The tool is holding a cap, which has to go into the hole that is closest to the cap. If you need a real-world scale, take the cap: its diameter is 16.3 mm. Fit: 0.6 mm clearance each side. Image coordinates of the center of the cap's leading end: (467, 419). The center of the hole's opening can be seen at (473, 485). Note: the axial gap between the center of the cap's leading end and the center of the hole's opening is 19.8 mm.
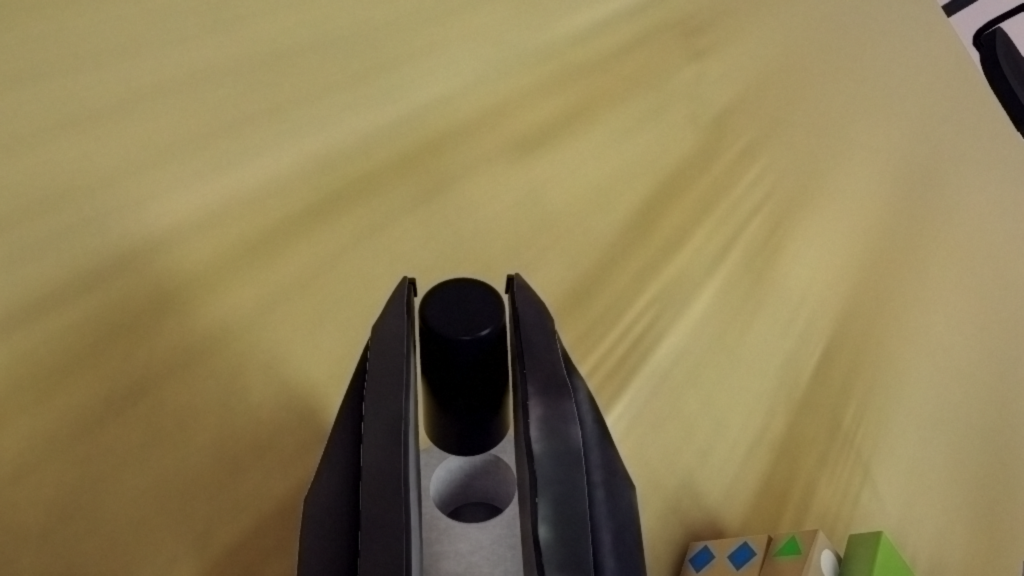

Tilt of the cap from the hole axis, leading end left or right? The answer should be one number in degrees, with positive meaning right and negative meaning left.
-1
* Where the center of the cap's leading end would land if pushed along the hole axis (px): (471, 484)
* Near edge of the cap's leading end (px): (469, 457)
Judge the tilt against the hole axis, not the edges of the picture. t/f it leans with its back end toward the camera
true
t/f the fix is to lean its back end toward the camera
false
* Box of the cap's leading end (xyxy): [423, 384, 511, 457]
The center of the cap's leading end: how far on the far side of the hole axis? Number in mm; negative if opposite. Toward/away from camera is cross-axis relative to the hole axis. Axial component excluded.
0.2
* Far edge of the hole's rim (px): (471, 450)
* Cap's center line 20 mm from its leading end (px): (463, 348)
